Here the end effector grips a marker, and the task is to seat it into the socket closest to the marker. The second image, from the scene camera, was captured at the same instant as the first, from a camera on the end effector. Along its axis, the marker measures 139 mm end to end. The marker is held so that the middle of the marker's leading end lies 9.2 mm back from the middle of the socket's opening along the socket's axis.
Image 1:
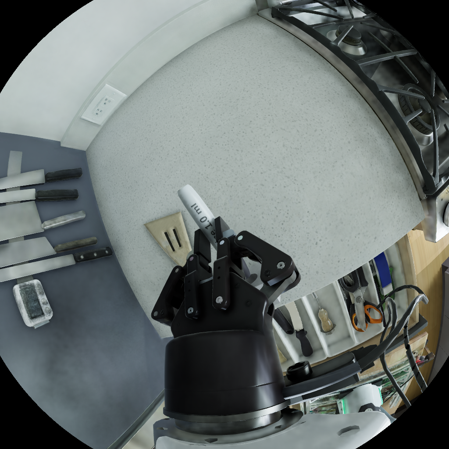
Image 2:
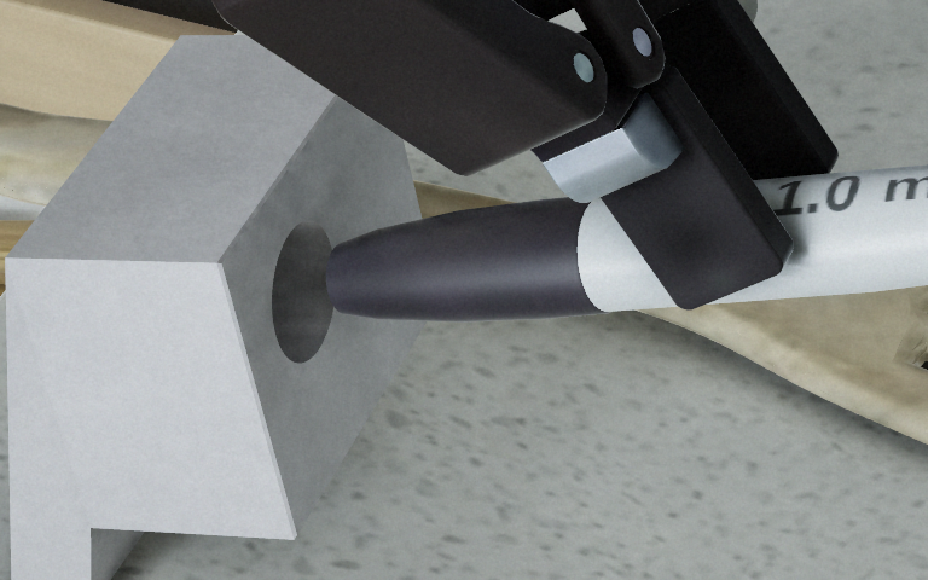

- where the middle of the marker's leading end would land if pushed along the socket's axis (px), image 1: (249,281)
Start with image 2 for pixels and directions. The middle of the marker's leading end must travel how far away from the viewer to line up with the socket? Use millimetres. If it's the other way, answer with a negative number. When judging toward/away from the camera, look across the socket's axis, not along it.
3.5
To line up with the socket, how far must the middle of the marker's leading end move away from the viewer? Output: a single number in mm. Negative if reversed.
3.5
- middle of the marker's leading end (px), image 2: (343,278)
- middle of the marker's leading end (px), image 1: (246,276)
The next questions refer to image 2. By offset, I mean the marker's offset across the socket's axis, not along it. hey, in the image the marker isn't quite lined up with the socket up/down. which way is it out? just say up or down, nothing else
up
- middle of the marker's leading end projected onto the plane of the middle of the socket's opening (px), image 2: (296,277)
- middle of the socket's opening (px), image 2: (304,291)
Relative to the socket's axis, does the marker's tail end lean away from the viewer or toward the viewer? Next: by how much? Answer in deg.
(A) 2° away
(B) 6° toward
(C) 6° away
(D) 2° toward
B
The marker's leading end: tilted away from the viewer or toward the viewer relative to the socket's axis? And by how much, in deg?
6° away
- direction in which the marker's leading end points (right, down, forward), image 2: [-0.87, 0.08, 0.48]
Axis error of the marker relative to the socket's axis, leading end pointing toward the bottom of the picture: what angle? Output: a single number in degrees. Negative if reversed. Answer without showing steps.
6
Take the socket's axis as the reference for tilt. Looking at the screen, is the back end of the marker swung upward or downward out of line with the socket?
upward
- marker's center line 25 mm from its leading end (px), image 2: (468,266)
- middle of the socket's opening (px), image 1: (248,279)
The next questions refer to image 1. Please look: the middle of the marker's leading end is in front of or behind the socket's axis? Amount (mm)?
4.3 mm in front
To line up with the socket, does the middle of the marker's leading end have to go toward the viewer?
no
